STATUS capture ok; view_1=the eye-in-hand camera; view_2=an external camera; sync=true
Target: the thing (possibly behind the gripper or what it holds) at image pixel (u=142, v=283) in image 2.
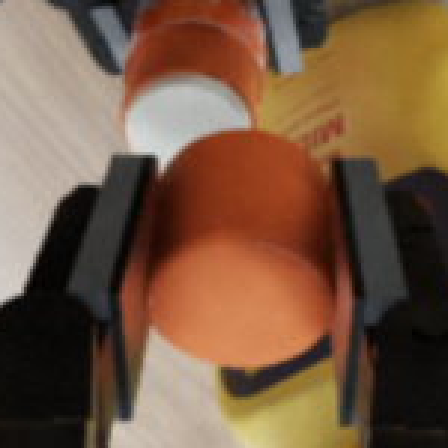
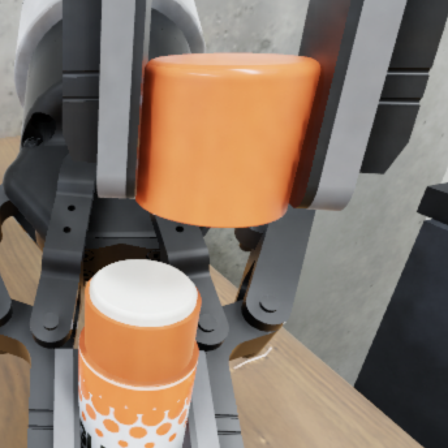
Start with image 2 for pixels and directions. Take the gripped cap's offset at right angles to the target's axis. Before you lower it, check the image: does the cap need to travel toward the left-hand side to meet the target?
Yes
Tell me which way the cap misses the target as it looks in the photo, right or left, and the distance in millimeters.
Right, 10.8 millimeters
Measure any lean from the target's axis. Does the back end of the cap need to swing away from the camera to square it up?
No
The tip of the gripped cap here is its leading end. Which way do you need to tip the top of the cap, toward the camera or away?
toward
